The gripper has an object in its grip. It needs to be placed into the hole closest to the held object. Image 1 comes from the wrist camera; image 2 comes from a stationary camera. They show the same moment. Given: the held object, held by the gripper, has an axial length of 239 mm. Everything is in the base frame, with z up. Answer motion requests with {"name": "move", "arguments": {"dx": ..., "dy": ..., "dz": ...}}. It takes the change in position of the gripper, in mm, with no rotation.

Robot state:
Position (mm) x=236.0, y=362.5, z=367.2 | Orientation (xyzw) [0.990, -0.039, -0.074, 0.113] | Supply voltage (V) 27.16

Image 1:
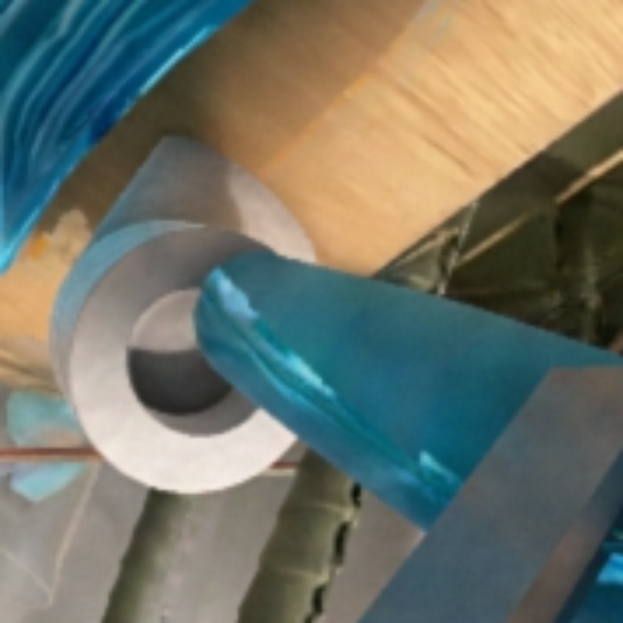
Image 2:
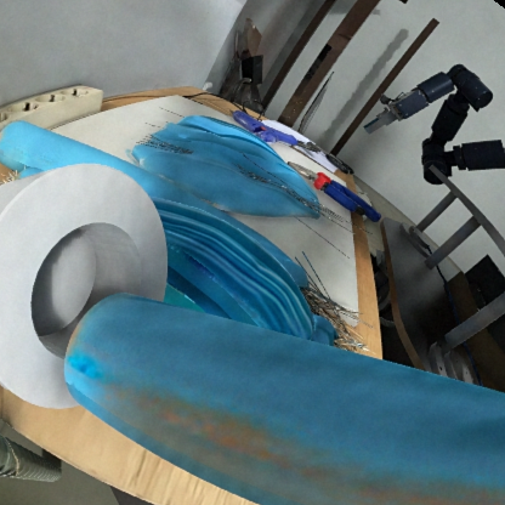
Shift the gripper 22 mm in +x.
{"name": "move", "arguments": {"dx": 22.0, "dy": 0.0, "dz": 0.0}}
